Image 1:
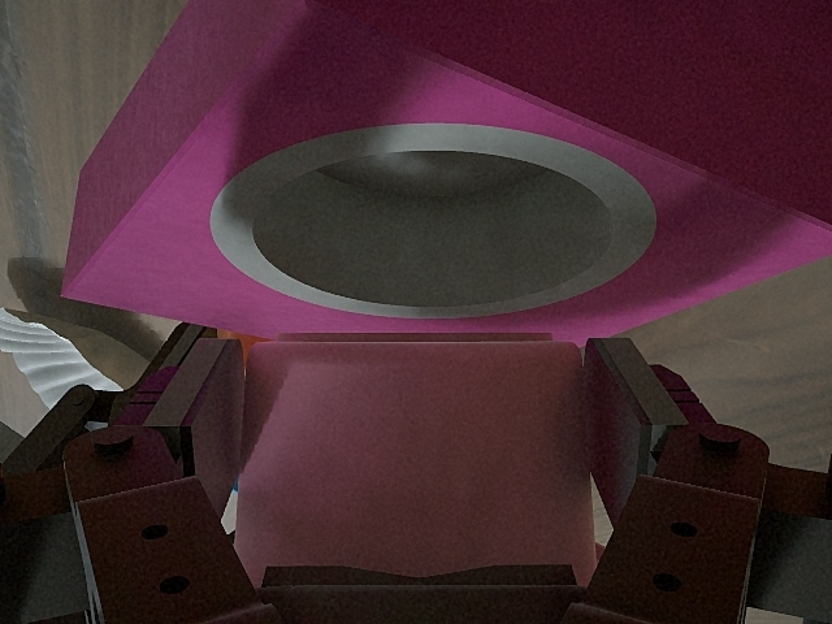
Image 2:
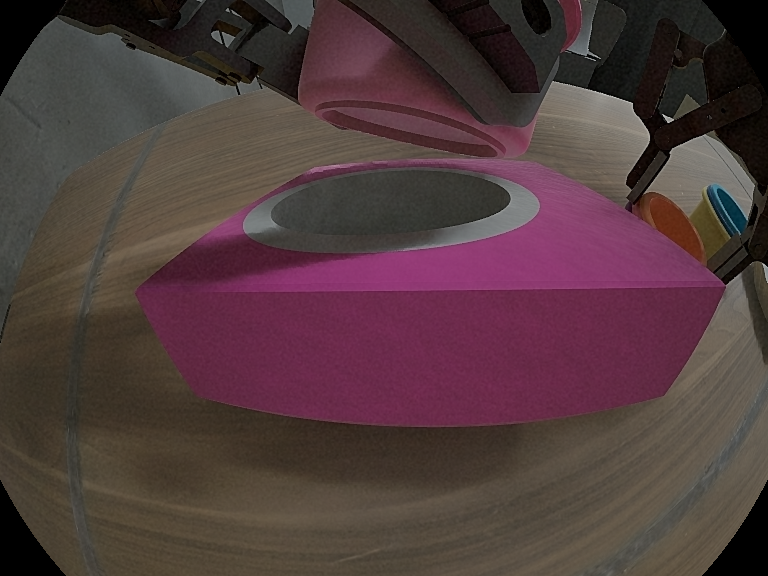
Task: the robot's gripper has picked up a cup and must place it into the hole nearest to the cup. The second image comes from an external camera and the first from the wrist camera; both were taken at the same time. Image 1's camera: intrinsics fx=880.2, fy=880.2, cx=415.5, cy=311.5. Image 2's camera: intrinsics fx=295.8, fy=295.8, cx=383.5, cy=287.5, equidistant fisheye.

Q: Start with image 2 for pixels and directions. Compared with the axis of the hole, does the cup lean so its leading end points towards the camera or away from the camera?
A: towards
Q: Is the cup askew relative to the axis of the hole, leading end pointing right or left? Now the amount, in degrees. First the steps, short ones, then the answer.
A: Leading end at [409, 133]
10 mm back along its center line: [418, 97]
If it were straight, that would be at [407, 95]
The difference has a component of 11.3 px right
At about 4.01 px/mm, that's 11.3 / 4.01 = 2.8 mm
Its tail end leans asin(2.8 / 10) = 16° that way, so its leading end points left
Final answer: left, 16°
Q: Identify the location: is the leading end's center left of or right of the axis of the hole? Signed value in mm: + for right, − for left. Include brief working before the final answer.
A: Leading end at [409, 133], hole at [389, 190]
Gap along the axis ≈ 14.9 mm
Pushed straight in, it lands at [413, 189]
Its miss has a component of 23.6 px right
Scale that way ≈ 3.77 px/mm
Offset = 23.6 / 3.77 = 6.3 mm
Final answer: 6.3
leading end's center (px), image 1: [414, 332]
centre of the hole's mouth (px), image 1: [432, 243]
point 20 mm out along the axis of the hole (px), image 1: [432, 350]
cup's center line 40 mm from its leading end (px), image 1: [415, 560]
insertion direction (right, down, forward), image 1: [0.00, -0.94, 0.35]
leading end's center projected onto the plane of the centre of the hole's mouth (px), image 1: [415, 256]
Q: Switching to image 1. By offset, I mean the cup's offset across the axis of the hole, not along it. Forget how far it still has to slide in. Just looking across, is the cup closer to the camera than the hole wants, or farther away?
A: farther away
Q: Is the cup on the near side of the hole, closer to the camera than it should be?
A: No
